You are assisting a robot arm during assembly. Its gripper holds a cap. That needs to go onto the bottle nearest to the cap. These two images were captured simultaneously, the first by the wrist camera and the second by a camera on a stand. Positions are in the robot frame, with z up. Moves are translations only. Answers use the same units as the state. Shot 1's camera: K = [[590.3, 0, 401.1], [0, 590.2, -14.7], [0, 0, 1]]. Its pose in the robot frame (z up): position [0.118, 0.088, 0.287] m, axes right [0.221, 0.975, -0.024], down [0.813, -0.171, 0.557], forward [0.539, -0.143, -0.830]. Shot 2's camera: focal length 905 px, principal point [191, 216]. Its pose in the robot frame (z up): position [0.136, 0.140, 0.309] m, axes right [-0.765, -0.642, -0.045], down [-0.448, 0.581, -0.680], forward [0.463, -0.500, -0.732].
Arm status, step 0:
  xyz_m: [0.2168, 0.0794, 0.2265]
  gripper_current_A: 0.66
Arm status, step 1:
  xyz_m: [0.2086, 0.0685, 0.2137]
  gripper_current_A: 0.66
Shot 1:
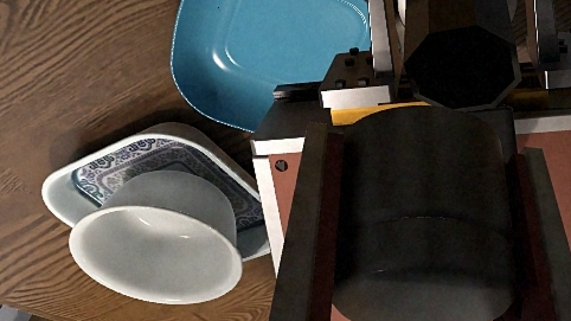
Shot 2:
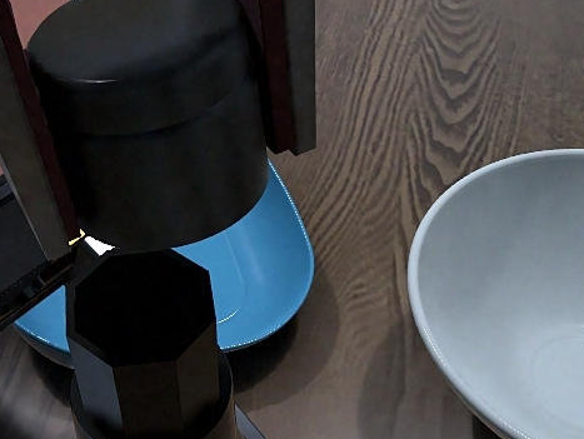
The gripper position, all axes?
[0.2086, 0.0685, 0.2137]
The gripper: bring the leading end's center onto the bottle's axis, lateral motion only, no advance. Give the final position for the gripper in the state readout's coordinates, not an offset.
[0.2077, 0.0784, 0.2137]
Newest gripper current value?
0.66 A
